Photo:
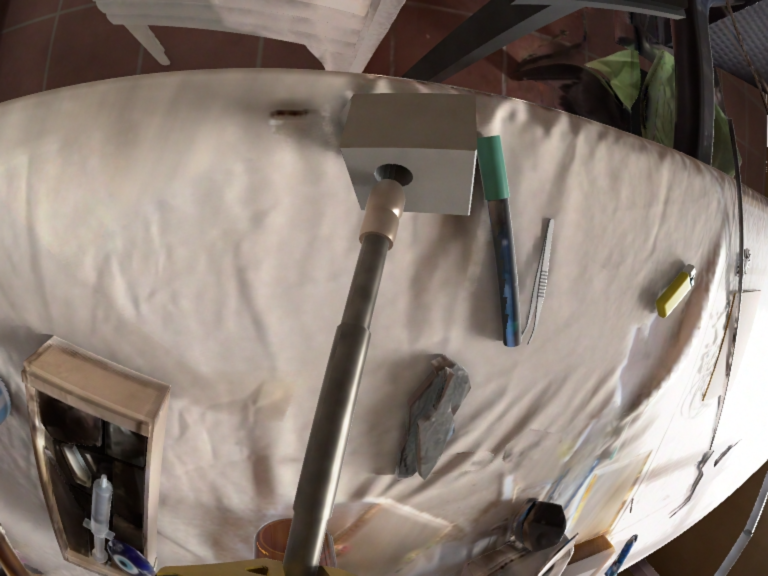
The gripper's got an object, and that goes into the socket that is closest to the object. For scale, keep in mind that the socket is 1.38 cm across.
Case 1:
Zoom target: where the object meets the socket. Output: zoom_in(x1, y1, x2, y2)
zoom_in(250, 150, 470, 370)
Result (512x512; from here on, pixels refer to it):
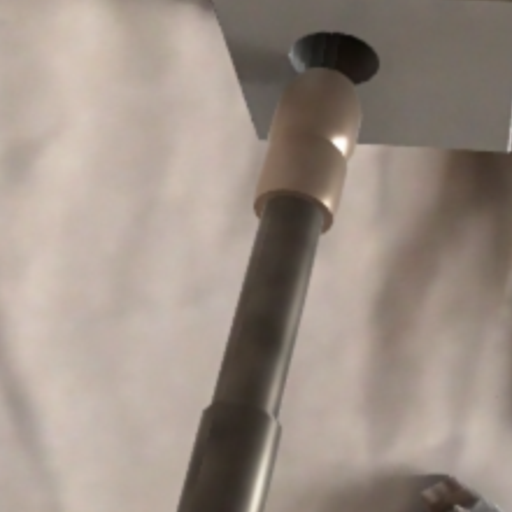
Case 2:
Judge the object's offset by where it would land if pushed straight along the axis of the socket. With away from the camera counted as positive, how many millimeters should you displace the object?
-5 mm
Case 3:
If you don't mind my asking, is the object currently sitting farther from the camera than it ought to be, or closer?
farther
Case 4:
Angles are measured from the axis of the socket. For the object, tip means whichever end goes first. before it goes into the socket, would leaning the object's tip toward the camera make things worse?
no
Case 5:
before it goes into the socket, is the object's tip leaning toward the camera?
no
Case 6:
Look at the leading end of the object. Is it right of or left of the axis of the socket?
left
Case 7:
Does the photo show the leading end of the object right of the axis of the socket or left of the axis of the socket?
left
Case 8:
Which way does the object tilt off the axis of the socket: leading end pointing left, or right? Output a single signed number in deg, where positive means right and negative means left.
+4
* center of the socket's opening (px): (334, 60)
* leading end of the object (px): (326, 84)
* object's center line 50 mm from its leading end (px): (255, 367)
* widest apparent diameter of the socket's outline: 90 px
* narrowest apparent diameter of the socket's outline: 54 px
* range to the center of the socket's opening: 13.6 cm
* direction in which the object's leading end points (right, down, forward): [0.19, -0.87, 0.46]
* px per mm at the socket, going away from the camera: 3.9
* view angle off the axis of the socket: 53°
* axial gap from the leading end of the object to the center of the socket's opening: 1 mm
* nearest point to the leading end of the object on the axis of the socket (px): (333, 65)
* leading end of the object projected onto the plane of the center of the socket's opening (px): (326, 79)
